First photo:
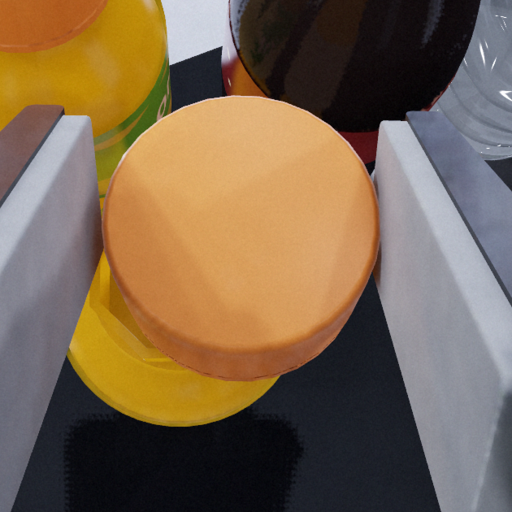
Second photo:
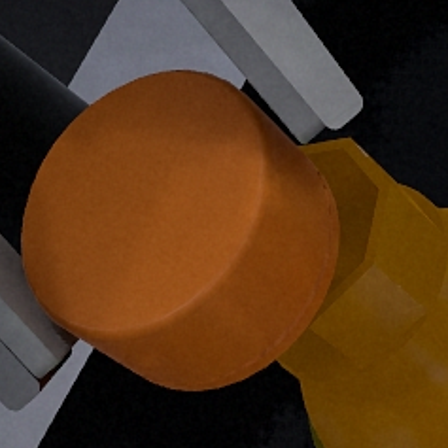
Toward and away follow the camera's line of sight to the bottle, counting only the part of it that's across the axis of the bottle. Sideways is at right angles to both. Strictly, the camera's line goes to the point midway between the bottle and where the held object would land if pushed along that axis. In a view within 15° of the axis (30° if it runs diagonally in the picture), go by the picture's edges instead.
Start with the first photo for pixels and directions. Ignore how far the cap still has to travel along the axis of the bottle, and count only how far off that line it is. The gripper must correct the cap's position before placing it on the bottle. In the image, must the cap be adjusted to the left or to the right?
To the left
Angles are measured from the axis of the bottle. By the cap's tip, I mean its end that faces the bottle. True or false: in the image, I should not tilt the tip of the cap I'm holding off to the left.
False
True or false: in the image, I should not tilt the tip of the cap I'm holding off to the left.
False
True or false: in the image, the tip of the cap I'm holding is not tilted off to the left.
True
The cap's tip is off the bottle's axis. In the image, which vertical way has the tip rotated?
Down
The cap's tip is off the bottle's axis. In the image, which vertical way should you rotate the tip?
Up
